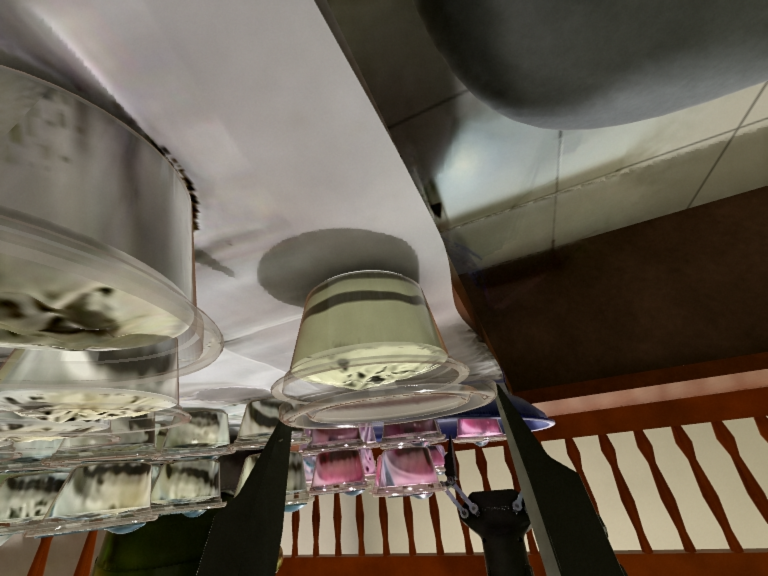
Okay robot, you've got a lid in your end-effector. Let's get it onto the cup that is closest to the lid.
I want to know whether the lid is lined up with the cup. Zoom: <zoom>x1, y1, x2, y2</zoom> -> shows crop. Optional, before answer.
<zoom>190, 180, 580, 570</zoom>
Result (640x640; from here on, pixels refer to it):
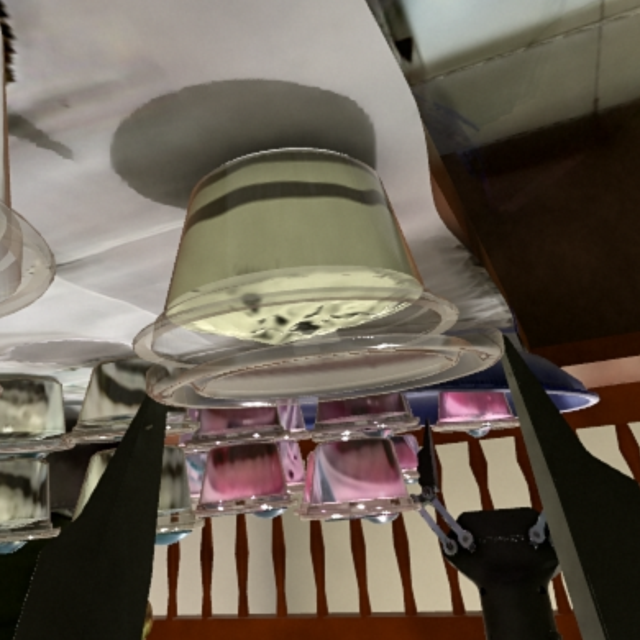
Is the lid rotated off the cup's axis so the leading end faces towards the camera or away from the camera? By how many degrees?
away, 1 degree
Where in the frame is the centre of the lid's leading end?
(326,364)
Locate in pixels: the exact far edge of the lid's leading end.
(325,386)
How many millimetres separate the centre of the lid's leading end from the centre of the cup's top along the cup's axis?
6.9 mm
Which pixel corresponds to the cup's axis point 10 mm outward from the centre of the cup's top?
(303,383)
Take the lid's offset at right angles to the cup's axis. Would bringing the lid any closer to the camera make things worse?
Yes
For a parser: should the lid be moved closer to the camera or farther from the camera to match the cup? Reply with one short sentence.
It should be moved farther from the camera.
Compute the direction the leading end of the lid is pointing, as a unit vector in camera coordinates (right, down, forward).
[-0.10, -0.87, 0.48]
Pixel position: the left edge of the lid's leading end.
(153,383)
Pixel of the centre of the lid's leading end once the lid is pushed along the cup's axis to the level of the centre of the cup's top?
(323,334)
